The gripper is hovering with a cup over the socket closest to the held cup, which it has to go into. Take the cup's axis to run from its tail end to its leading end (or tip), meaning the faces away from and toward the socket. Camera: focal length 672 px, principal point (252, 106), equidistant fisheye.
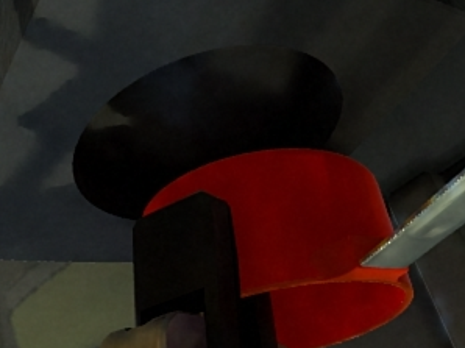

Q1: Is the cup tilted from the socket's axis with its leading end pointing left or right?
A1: right
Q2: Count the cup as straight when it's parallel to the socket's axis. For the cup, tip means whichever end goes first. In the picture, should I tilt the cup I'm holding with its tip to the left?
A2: Yes
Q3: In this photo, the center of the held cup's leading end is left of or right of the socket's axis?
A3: right
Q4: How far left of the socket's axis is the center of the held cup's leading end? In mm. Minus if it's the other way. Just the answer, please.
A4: -5
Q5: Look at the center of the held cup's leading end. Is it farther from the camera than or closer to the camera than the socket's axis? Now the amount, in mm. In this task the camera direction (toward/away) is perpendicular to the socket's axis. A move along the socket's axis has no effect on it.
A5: farther, 23 mm
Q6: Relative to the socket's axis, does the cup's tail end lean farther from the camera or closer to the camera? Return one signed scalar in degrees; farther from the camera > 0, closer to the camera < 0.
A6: 1.5
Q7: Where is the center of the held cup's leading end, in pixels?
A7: (258, 205)
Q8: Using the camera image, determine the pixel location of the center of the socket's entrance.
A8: (212, 145)
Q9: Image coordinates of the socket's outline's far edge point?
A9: (237, 206)
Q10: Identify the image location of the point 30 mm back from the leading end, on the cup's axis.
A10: (279, 318)
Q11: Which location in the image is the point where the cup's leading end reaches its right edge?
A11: (372, 179)
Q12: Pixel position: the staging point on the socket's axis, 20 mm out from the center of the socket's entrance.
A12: (239, 218)
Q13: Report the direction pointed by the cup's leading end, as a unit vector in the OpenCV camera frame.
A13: [-0.16, -0.81, 0.56]
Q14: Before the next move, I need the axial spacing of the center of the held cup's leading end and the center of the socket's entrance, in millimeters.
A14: 7 mm
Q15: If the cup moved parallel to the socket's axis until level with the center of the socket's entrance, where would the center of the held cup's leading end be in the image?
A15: (249, 183)
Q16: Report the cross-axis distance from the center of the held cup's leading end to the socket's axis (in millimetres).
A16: 23 mm
